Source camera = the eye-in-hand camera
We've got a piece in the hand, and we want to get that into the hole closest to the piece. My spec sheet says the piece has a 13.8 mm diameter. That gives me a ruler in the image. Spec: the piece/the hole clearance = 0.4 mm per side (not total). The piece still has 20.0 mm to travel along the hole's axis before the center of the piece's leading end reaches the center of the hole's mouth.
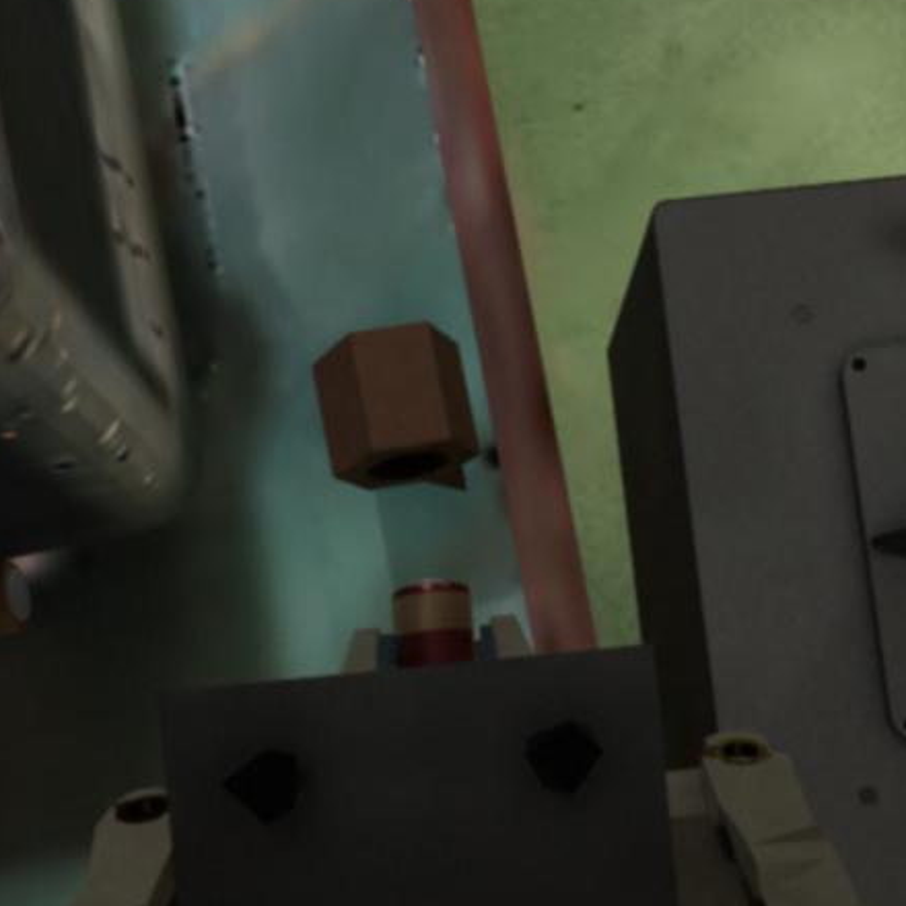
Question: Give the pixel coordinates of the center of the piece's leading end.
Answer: [429, 580]

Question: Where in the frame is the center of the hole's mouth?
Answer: [407, 466]

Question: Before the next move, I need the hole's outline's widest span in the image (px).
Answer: 84 px

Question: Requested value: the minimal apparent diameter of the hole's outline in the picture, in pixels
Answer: 24 px

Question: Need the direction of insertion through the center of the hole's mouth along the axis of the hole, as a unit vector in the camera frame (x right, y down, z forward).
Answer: [-0.20, -0.98, 0.10]

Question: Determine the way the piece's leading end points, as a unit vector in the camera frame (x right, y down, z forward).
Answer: [-0.09, -0.99, 0.09]

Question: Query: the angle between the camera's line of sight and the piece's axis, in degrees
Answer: 80.3°

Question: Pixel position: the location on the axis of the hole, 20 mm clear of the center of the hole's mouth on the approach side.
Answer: [429, 577]

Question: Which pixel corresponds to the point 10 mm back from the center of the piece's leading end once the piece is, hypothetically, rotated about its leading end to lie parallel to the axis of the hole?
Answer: [440, 636]

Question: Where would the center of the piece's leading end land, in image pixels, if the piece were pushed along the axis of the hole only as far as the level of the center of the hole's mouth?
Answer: [407, 472]

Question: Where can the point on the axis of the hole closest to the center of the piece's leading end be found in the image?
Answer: [429, 577]

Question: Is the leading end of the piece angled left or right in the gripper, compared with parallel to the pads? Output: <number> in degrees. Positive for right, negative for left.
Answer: 0.2

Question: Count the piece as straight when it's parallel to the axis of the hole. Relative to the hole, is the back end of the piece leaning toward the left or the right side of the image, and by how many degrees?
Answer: Toward the left side, 5.9 degrees

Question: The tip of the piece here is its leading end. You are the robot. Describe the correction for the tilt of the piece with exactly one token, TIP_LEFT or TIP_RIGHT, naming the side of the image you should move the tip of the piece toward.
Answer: TIP_LEFT

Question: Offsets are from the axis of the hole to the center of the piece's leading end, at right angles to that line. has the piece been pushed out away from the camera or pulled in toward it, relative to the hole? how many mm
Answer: pushed out away from the camera, 3.2 mm

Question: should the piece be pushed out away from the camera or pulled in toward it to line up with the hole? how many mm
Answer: pulled in toward the camera, 3.2 mm
